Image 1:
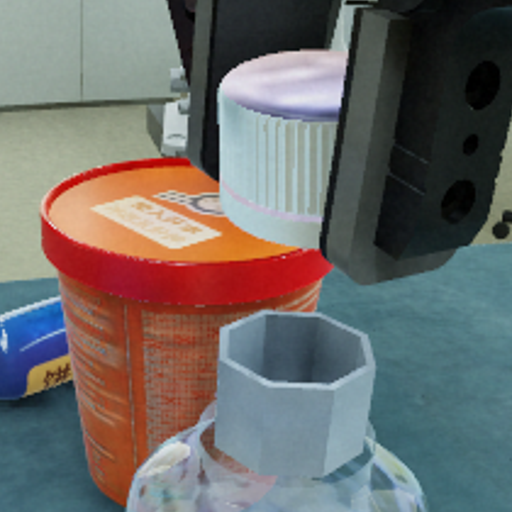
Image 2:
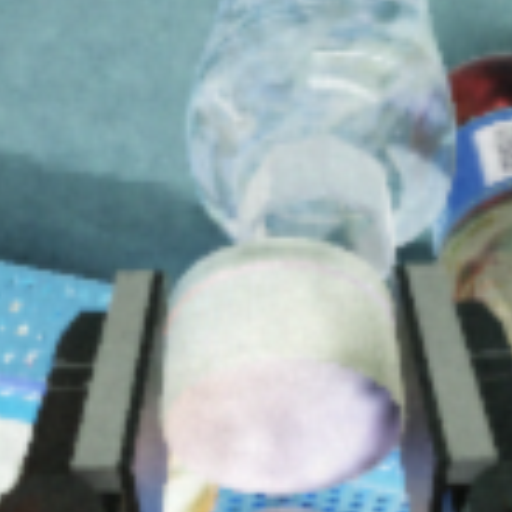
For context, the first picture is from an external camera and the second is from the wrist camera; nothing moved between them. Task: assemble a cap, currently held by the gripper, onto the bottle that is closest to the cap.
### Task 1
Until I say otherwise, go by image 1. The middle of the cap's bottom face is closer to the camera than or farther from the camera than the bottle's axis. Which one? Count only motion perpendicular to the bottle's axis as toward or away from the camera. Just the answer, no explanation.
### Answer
Farther

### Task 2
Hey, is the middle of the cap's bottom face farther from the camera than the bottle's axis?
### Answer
Yes

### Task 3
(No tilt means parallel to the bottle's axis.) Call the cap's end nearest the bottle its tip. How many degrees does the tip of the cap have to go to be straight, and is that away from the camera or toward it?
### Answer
8°, toward the camera

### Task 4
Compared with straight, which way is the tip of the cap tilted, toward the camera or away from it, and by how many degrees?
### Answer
Away from the camera, 8°

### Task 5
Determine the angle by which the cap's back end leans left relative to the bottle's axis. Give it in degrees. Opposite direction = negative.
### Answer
3

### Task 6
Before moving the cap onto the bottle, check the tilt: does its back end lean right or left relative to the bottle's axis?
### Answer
Left
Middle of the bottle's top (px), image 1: (296,347)
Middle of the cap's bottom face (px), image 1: (321,198)
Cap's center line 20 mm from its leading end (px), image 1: (323,80)
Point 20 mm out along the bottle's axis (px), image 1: (306,233)
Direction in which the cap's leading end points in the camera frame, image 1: [0.05, 0.81, 0.58]
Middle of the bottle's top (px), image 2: (317,254)
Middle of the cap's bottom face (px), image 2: (280,317)
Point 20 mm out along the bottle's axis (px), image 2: (314,334)
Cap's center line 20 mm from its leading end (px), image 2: (283,434)
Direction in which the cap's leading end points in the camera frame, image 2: [-0.02, -0.70, 0.71]
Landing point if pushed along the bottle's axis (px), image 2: (287,224)
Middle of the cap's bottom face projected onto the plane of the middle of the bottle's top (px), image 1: (308,326)
